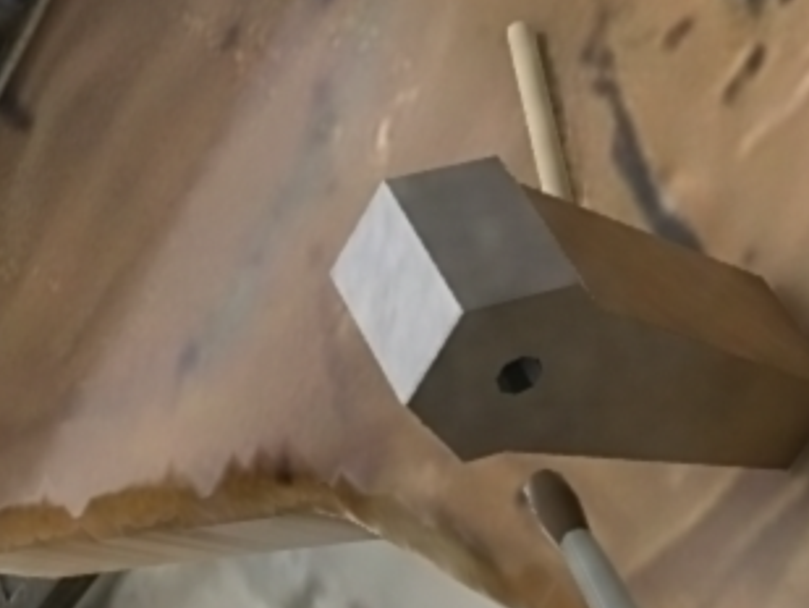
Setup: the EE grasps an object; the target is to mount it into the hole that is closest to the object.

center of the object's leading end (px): [536, 471]
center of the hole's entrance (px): [519, 375]
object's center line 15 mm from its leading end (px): [570, 530]
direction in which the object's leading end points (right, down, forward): [-0.40, -0.53, 0.75]
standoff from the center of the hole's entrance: 15.8 mm
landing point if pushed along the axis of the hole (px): [490, 393]
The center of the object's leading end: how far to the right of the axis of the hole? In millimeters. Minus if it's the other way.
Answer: -4.7
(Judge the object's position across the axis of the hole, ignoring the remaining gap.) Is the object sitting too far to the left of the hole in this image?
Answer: Yes
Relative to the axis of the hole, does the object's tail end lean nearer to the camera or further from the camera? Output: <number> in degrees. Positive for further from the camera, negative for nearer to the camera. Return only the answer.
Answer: -15
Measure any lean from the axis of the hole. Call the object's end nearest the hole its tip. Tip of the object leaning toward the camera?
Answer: No
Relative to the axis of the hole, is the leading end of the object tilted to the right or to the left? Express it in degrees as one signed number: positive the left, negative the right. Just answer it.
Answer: 0
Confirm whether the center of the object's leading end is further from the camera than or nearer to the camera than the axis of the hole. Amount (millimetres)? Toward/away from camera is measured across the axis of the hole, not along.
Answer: further, 0.3 mm
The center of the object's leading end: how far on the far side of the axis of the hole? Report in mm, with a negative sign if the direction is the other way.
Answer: 0.3
